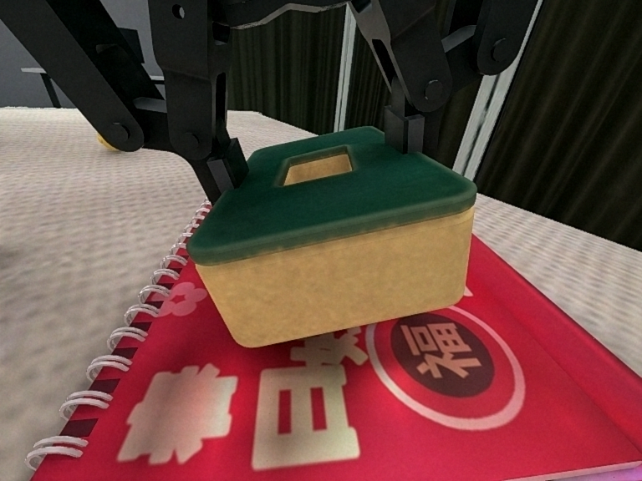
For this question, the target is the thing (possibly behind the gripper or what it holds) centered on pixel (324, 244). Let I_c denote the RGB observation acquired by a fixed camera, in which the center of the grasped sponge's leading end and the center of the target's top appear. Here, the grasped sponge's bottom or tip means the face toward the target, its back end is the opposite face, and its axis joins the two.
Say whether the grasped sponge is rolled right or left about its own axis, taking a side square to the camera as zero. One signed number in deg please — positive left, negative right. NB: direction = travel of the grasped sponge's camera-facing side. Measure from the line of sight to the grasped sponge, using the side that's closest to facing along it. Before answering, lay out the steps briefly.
Across its bottom, its midline runs from [257, 246] to [405, 217]
Square to the camera, that would run from [257, 246] to [405, 217]
So it's rolled about 0°
=> 0

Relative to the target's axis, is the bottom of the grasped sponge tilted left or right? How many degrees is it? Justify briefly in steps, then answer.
Bottom at [330, 232]
30 mm back along its center line: [318, 167]
If it were straight, that would be at [337, 166]
The difference has a component of 18.8 px left
At about 2.52 px/mm, that's 18.8 / 2.52 = 7.5 mm
Its back end leans asin(7.5 / 30) = 14° that way, so its bottom points right
=> 14 degrees right

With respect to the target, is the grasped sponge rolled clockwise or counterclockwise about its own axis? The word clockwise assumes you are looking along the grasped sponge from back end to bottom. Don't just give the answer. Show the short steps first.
Across its bottom, its midline runs from [257, 246] to [405, 217]
Matched to the target, that would run from [257, 248] to [404, 216]
So it's rolled about 2° clockwise
=> clockwise

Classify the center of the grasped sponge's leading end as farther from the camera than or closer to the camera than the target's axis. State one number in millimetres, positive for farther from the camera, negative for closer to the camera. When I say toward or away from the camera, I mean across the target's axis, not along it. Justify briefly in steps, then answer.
Bottom at [330, 232], target at [324, 244]
Gap along the axis ≈ 19.0 mm
Pushed straight on, it lands at [327, 265]
Its miss has a component of 21.0 px closer to the camera
Scale that way ≈ 1.06 px/mm
Offset = 21.0 / 1.06 = 19.8 mm
=> -19.8

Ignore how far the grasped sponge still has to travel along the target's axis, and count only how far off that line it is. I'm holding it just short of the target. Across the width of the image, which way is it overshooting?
To the right.
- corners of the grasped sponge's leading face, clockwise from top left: [270, 200], [375, 179], [479, 309], [228, 354]
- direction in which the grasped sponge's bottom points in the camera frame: [0.18, 0.84, 0.51]
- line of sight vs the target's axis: 58 degrees
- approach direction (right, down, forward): [-0.07, 0.86, 0.51]
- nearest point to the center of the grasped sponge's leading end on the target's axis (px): [327, 213]
